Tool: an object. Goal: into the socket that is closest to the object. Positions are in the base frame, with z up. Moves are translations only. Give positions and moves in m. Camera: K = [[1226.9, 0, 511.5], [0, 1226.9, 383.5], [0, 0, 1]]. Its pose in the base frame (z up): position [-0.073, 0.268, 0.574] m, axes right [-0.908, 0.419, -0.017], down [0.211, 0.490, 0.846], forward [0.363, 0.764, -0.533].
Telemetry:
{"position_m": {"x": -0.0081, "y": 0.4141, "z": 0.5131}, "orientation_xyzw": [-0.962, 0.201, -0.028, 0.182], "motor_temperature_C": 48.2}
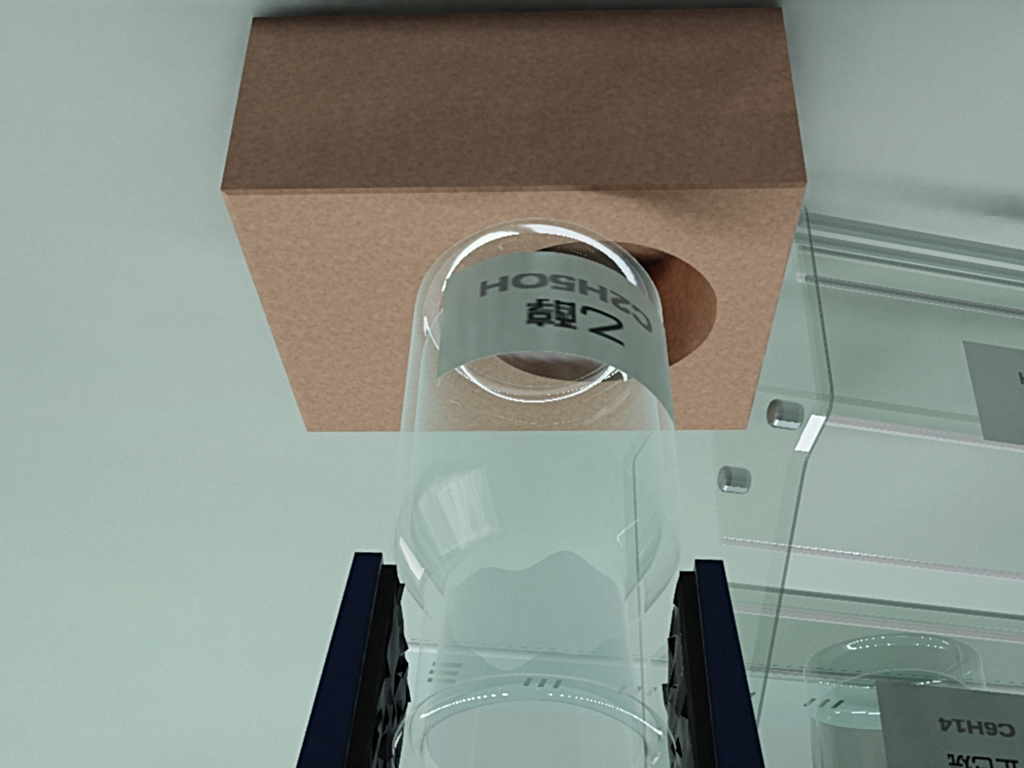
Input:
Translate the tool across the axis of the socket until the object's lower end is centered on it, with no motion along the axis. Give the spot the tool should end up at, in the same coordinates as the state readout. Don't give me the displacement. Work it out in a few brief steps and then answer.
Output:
Now at {"x": -0.0081, "y": 0.4141, "z": 0.5131}
Move by {"x": -0.0064, "y": 0.0120, "z": 0.0000}
x: -0.0081 - 0.0064 = -0.0145
y: 0.4141 + 0.0120 = 0.4261
z: 0.5131 + 0.0000 = 0.5131
So: {"x": -0.0145, "y": 0.4261, "z": 0.5131}
